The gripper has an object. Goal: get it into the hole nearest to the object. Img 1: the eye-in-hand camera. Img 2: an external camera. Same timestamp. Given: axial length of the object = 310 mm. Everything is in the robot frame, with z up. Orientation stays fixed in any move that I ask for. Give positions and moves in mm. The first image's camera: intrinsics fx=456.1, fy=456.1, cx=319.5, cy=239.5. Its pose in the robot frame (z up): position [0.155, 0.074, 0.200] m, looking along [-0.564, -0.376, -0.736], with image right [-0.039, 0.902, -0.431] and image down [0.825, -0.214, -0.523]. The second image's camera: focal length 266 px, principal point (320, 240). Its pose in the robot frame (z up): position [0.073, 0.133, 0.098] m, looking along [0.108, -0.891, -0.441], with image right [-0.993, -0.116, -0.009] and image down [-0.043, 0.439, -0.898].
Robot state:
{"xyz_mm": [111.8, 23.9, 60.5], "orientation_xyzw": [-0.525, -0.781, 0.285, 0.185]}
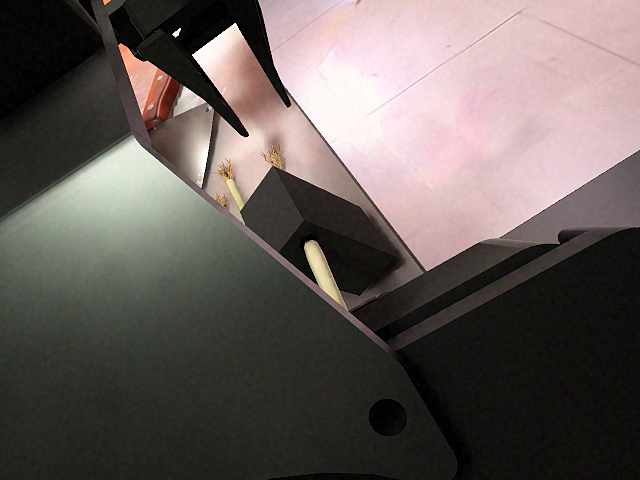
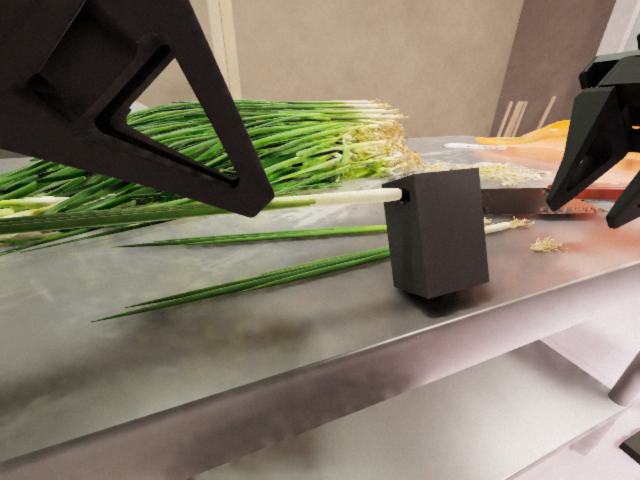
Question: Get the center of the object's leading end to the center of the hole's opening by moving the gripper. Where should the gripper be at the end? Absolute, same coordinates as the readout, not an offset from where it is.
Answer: [109.7, 22.5, 58.5]
